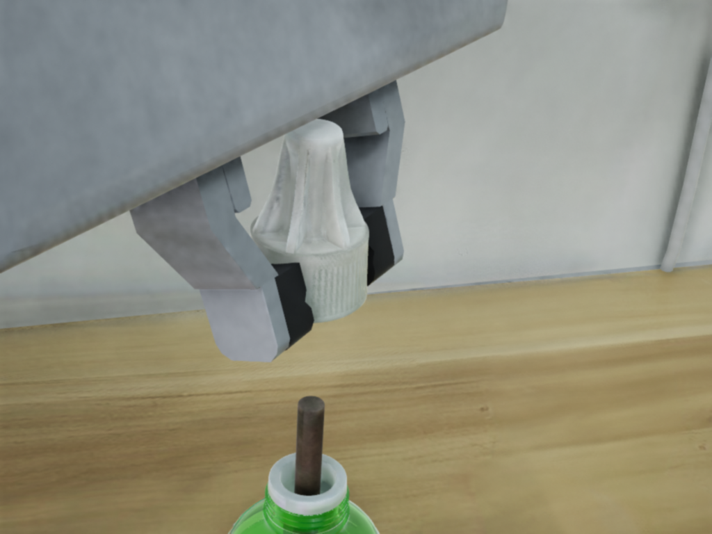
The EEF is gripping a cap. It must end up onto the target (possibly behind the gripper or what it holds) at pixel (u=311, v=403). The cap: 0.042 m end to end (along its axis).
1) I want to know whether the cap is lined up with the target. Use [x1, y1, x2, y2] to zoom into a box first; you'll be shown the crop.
[150, 130, 490, 470]
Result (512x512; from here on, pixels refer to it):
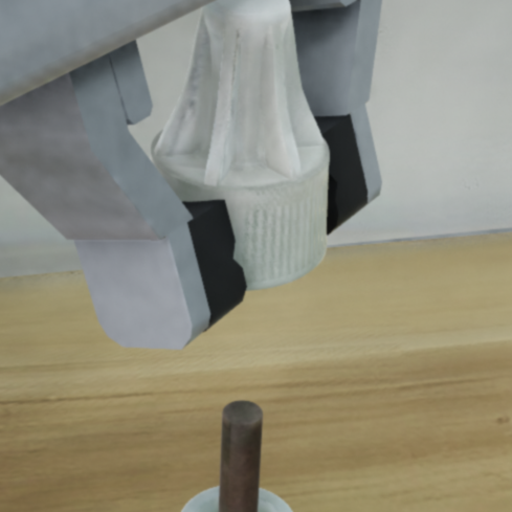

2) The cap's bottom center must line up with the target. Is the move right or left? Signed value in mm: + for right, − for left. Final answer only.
+2

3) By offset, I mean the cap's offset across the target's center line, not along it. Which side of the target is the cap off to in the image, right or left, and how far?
Left, 2 mm

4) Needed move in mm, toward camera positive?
2 mm

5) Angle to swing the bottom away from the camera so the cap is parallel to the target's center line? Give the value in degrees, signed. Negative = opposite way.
0

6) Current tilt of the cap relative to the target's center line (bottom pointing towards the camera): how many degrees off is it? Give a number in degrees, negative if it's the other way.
0
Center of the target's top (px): (242, 411)
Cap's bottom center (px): (236, 244)
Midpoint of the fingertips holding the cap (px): (257, 276)
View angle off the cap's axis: 60°
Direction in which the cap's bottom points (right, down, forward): [-0.06, 0.88, 0.48]
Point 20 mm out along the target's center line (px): (247, 311)
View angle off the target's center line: 53°
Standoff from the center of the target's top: 31 mm
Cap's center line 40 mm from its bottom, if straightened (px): (246, 9)
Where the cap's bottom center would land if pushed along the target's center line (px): (229, 403)
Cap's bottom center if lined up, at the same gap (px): (250, 252)
